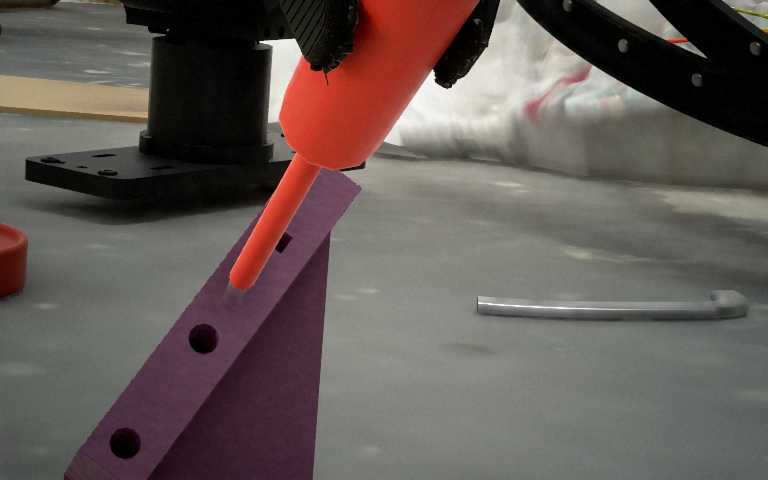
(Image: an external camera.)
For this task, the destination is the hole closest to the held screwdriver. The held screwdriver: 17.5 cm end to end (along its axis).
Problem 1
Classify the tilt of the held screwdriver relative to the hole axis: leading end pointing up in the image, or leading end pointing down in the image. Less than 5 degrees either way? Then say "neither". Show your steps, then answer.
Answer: Leading end at [227, 302]
50 mm back along its center line: [280, 209]
If it were straight, that would be at [269, 244]
The difference has a component of 37.2 px up in the image
At about 4.53 px/mm, that's 37.2 / 4.53 = 8.2 mm
Its back end leans asin(8.2 / 50) = 9° that way, so its leading end points down in the image
So: down
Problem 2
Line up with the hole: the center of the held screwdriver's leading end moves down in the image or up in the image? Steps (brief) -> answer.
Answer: Leading end at [227, 302], hole at [203, 338]
Gap along the axis ≈ 6.2 mm
Pushed straight in, it lands at [223, 309]
Its miss has a component of 30.5 px up in the image
Scale that way ≈ 4.11 px/mm
Offset = 30.5 / 4.11 = 7.4 mm
So: down
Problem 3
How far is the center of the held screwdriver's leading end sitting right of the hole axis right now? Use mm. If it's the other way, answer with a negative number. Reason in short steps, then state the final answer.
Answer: Leading end at [227, 302], hole at [203, 338]
Gap along the axis ≈ 6.2 mm
Pushed straight in, it lands at [223, 309]
Its miss has a component of 18.8 px right
Scale that way ≈ 4.19 px/mm
Offset = 18.8 / 4.19 = 4.5 mm
So: 4.5
